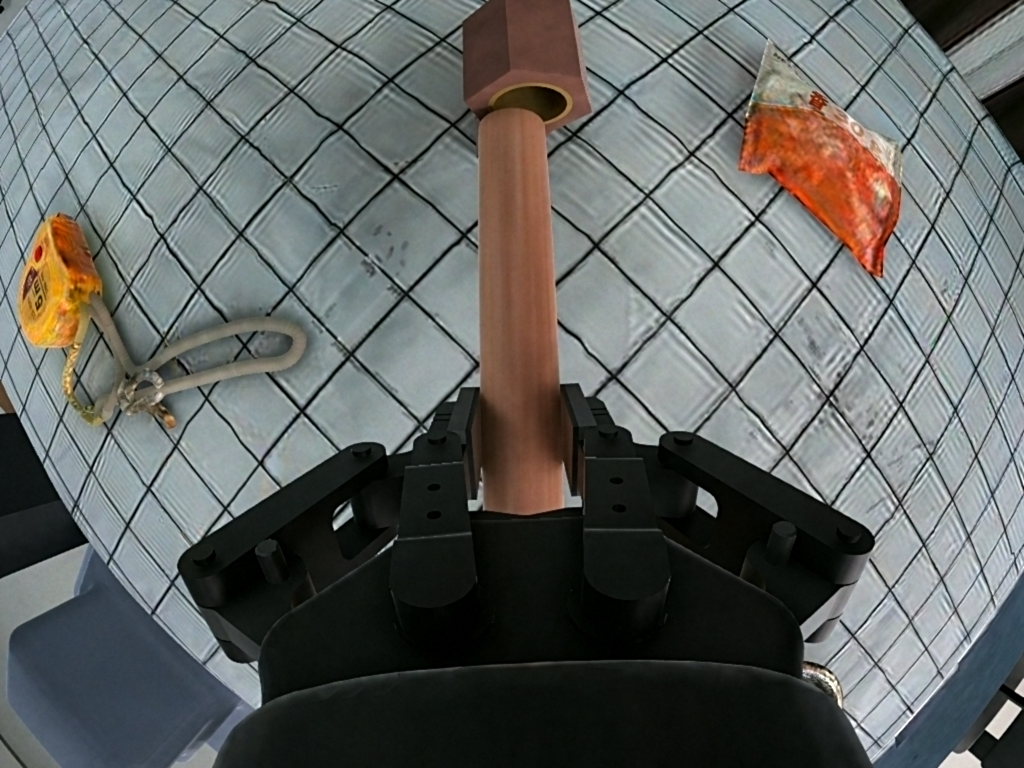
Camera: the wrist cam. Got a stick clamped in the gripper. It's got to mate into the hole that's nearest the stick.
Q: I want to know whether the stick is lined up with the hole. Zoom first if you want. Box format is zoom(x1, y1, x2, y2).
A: zoom(330, 90, 630, 390)
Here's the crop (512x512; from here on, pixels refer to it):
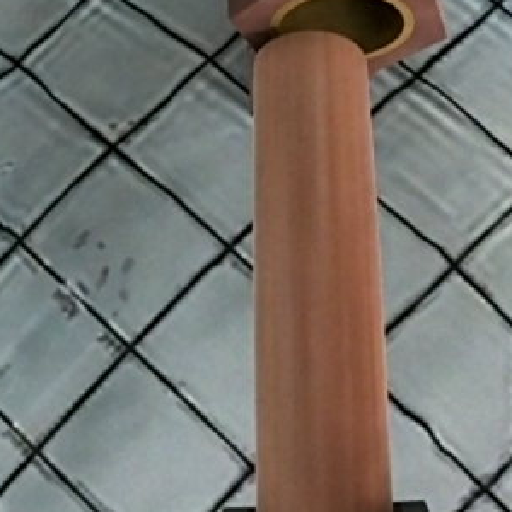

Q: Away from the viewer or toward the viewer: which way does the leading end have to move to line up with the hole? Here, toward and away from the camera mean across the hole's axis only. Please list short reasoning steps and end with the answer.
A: Leading end at [309, 62], hole at [341, 27]
Gap along the axis ≈ 5.0 mm
Pushed straight in, it lands at [308, 45]
Its miss has a component of 15.5 px away from the viewer
Scale that way ≈ 2.18 px/mm
Offset = 15.5 / 2.18 = 7.1 mm
=> toward

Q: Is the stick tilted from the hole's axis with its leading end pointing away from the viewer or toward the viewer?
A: away

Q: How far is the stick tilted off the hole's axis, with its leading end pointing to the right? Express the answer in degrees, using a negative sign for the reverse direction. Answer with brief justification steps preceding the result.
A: Leading end at [309, 62]
50 mm back along its center line: [316, 249]
If it were straight, that would be at [322, 261]
The difference has a component of 4.2 px to the left
At about 4.73 px/mm, that's 4.2 / 4.73 = 0.9 mm
Its rear end leans asin(0.9 / 50) = 1° that way, so its leading end points to the right
=> 1
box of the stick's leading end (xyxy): [253, 27, 365, 94]
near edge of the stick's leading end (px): [306, 27]
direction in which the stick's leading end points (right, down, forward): [-0.03, -0.99, 0.12]
